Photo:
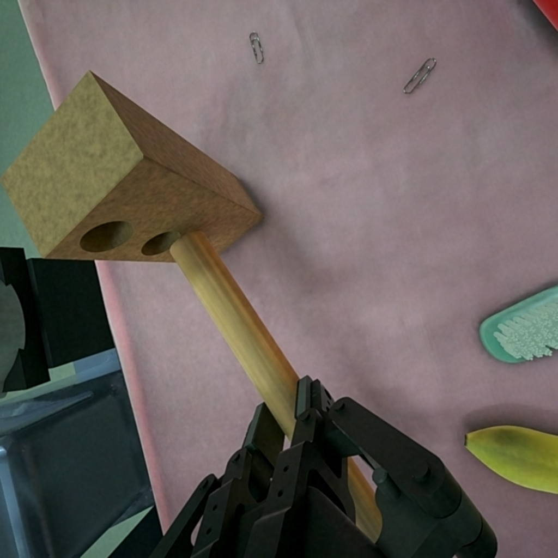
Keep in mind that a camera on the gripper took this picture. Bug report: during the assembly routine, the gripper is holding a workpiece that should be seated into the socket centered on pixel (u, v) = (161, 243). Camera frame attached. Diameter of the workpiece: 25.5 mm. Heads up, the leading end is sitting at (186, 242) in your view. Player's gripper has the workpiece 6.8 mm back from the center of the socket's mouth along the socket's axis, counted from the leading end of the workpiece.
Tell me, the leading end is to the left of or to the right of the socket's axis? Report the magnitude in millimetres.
14 mm right
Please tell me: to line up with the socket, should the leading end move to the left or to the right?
left
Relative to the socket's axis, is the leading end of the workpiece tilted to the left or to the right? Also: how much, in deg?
1° left
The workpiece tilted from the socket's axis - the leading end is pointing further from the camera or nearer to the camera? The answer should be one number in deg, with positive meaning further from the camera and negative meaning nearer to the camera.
0
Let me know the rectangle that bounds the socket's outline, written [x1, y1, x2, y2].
[141, 231, 180, 255]
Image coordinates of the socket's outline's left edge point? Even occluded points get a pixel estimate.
(142, 253)
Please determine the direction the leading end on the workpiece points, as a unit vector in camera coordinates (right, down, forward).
[-0.56, -0.82, 0.12]
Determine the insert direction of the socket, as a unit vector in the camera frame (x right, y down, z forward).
[-0.55, -0.82, 0.13]
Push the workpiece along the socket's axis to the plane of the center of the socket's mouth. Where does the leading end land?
(181, 233)
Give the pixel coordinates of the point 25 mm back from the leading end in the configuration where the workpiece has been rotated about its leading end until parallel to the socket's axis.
(206, 272)
